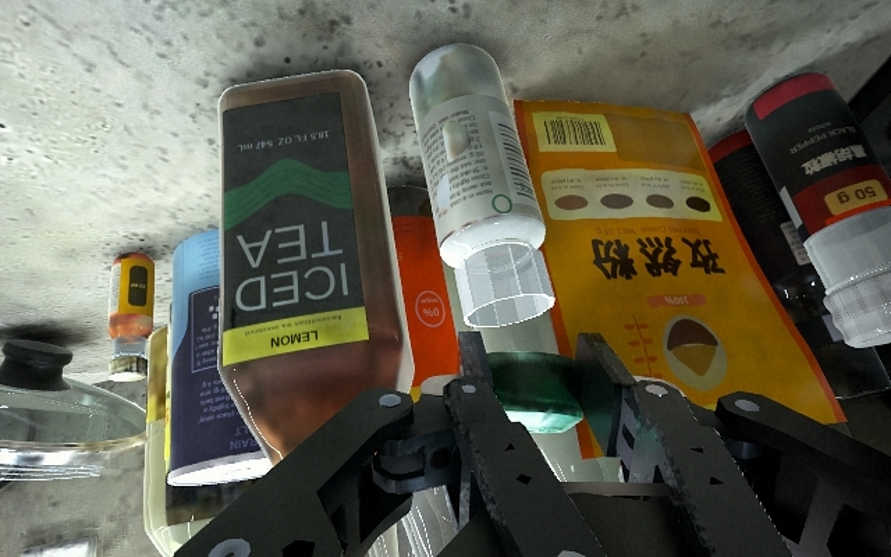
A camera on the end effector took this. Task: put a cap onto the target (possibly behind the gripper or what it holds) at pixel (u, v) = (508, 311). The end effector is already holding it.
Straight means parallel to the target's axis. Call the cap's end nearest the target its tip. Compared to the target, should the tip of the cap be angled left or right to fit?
Left.
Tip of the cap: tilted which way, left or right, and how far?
12.9° to the right
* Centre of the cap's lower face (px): x=521, y=362
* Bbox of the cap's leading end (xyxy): [465, 350, 578, 371]
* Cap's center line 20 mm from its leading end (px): x=521, y=420
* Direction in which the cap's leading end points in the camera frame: [0.04, -0.94, 0.33]
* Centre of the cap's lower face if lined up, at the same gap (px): x=520, y=360
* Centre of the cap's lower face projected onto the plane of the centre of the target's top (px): x=509, y=313
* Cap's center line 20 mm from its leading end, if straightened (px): x=535, y=419
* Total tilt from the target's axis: 12.9°
